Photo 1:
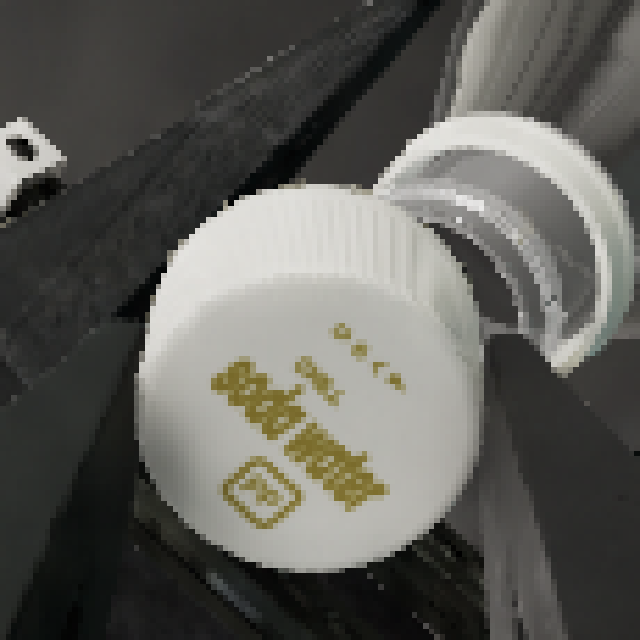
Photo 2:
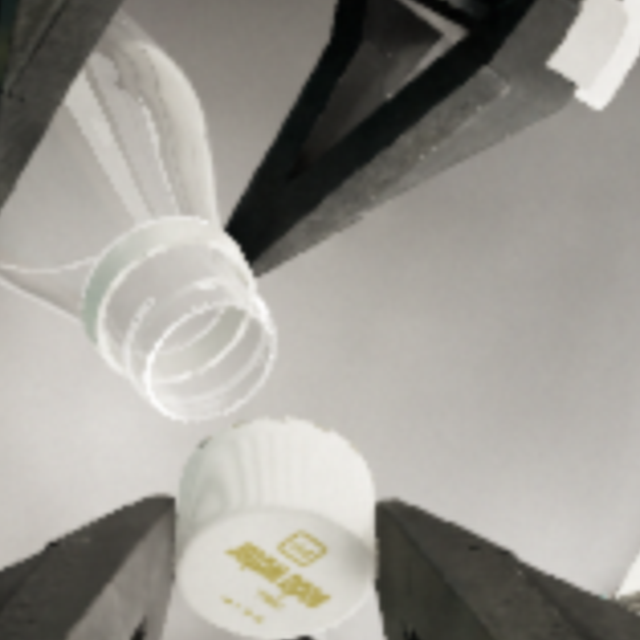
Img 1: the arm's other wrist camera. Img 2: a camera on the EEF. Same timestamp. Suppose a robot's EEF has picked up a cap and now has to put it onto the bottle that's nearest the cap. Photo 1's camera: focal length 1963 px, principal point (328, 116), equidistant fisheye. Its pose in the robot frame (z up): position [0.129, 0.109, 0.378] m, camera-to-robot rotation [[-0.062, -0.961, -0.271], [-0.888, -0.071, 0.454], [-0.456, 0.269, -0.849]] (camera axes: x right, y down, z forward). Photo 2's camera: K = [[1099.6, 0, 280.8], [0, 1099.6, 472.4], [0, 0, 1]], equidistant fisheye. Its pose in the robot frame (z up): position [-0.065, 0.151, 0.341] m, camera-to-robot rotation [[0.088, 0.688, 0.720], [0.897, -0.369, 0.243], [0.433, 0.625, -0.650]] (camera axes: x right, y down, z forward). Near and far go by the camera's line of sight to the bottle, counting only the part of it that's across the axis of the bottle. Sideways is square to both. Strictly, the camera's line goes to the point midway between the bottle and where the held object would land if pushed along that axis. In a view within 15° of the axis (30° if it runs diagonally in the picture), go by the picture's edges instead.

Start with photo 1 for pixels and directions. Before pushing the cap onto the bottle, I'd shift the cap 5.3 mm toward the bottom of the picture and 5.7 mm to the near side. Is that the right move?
No. That move goes the wrong way. Tilt the cap's tail end 19° toward the top of the picture and 18° to the far side, pivoting on its leading end. Move the cap 5.3 mm toward the bottom of the picture and 5.7 mm to the far side. Then slide it straight on.
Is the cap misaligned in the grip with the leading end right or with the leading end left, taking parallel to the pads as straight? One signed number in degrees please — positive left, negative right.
0
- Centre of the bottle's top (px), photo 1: (422, 317)
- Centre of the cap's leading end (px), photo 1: (314, 335)
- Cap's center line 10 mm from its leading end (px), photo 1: (311, 385)
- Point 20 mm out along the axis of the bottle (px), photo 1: (335, 391)
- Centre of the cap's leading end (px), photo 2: (275, 491)
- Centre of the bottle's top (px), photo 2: (212, 363)
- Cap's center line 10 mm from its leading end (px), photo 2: (275, 537)
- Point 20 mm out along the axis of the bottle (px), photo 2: (262, 435)
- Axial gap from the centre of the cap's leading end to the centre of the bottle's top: 24.8 mm
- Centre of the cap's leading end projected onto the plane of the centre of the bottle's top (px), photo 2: (213, 398)
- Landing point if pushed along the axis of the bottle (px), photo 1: (426, 248)
